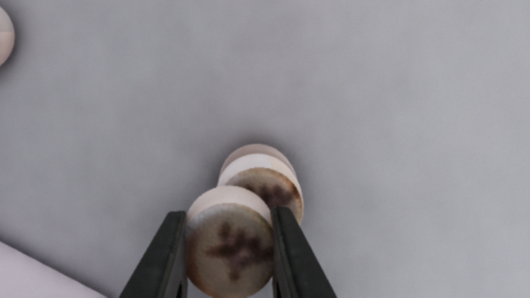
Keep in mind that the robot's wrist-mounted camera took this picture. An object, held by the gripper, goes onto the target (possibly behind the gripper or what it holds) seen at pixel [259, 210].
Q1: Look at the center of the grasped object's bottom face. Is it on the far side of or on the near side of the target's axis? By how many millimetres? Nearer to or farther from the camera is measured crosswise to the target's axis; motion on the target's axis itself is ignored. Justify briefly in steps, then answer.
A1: Leading end at [229, 228], target at [259, 210]
Gap along the axis ≈ 1.7 mm
Pushed straight on, it lands at [229, 225]
Its miss has a component of 12.7 px to the far side
Scale that way ≈ 3.33 px/mm
Offset = 12.7 / 3.33 = 3.8 mm
Answer: Far side, 3.8 mm
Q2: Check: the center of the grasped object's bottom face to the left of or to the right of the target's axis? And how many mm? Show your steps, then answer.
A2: Leading end at [229, 228], target at [259, 210]
Gap along the axis ≈ 1.7 mm
Pushed straight on, it lands at [229, 225]
Its miss has a component of 31.3 px left
Scale that way ≈ 3.42 px/mm
Offset = 31.3 / 3.42 = 9.2 mm
Answer: Left, 9.2 mm
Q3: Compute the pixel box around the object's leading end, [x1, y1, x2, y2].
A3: [184, 183, 274, 274]
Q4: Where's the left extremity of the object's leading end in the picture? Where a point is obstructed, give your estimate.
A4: [184, 231]
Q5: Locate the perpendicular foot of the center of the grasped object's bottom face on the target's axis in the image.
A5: [260, 214]
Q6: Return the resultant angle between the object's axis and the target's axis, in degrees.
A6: 3 degrees
